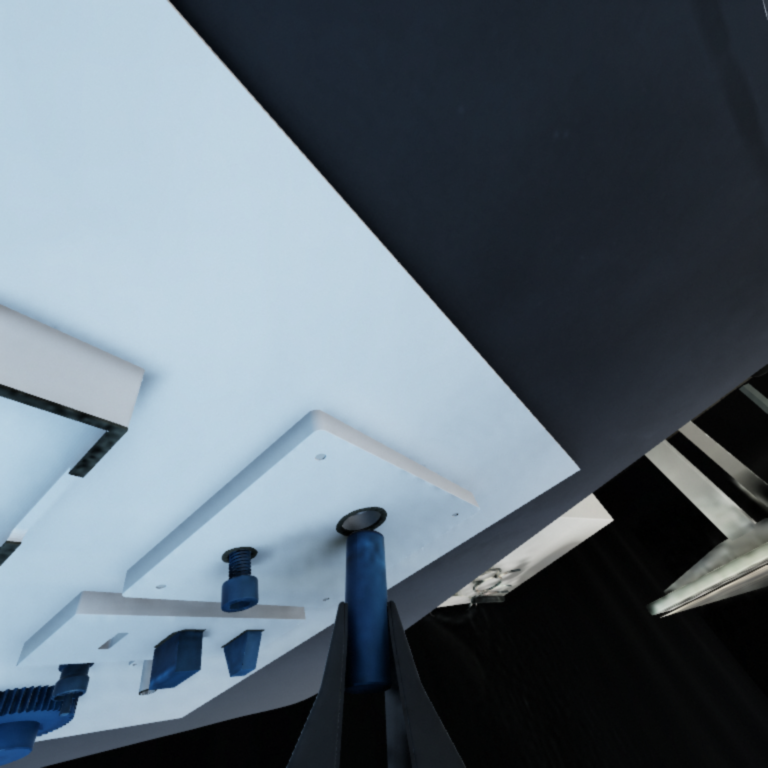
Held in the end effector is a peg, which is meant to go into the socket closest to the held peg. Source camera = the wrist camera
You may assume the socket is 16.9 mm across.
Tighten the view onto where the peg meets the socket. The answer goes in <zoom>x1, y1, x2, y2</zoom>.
<zoom>220, 450, 520, 750</zoom>
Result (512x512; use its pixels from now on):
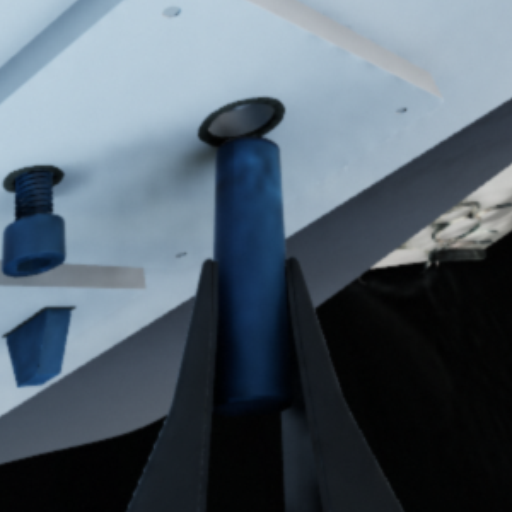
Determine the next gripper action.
Swing the peg's tail end 13 degrees right and 3 degrees away from the camera, pivoting on its leading end. Shift the peg 5.4 mm toward the camera. Then push it straight in.
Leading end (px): [248, 150]
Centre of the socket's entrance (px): [242, 122]
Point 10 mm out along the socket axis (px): [252, 161]
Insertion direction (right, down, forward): [-0.28, -0.65, 0.70]
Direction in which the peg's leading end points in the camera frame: [-0.05, -0.66, 0.75]
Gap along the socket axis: 4.8 mm
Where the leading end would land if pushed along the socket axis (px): [243, 132]
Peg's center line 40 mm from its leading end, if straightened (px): [296, 338]
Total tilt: 13 degrees
